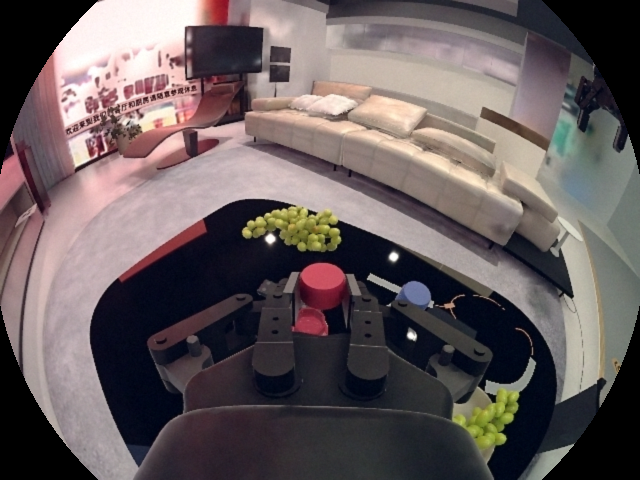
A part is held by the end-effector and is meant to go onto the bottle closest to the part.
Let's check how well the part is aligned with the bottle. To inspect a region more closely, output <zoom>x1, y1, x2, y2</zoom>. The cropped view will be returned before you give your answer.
<zoom>270, 250, 380, 360</zoom>
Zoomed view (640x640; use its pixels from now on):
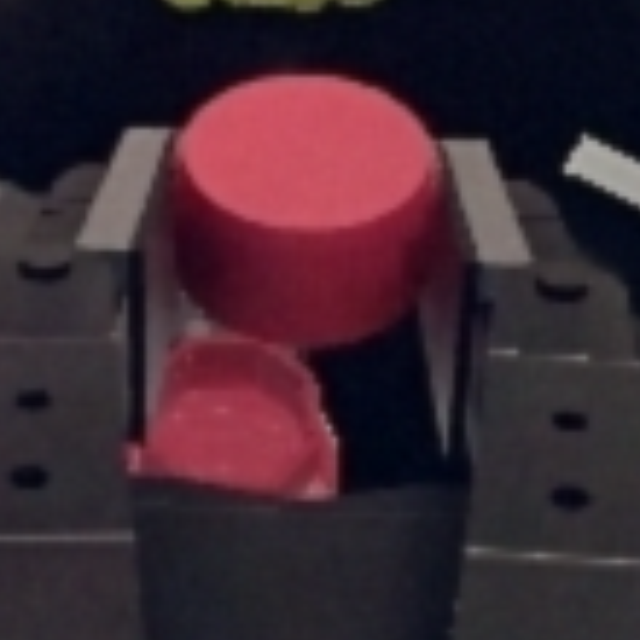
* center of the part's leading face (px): (302, 252)
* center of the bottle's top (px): (230, 410)
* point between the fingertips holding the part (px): (302, 231)
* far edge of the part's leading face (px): (311, 170)
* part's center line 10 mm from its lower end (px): (305, 188)
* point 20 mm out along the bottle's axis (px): (236, 331)
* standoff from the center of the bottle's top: 26.5 mm
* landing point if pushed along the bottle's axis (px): (285, 365)
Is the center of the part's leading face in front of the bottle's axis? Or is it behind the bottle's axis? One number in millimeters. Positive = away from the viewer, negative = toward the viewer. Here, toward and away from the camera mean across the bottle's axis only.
7.8
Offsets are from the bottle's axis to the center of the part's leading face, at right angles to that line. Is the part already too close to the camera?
No
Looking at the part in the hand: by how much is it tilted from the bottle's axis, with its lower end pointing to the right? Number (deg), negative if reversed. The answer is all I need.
4
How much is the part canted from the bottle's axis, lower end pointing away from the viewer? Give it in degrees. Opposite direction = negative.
-11
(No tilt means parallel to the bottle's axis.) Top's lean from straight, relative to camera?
11° away from the camera.
